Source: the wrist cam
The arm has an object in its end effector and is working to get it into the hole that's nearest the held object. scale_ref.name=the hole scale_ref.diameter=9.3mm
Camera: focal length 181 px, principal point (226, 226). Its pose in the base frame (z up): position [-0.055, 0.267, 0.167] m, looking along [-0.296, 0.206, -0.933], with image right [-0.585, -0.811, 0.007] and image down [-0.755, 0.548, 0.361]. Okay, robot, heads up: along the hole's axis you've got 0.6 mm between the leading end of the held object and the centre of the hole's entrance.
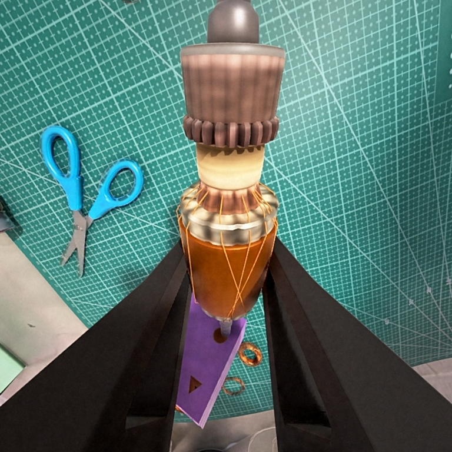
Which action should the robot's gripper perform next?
Move the object 3.7 mm left and 1.7 mm toward the camera. Then push it straight in.

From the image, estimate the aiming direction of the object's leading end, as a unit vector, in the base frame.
[-0.76, 0.56, -0.32]

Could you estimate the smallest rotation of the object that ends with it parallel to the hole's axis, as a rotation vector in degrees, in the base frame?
[1, 1, 0]

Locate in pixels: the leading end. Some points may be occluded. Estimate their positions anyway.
(225, 332)

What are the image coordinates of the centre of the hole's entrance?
(220, 335)

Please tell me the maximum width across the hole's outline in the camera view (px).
15

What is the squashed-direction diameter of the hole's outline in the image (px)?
14

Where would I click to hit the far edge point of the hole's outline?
(220, 328)

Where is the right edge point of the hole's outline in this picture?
(227, 335)

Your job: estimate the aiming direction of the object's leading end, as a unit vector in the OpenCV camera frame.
[-0.01, 0.77, 0.64]

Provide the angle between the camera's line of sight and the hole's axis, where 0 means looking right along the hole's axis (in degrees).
20

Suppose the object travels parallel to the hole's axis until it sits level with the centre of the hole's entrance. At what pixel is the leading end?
(225, 332)

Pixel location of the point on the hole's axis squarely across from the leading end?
(220, 335)
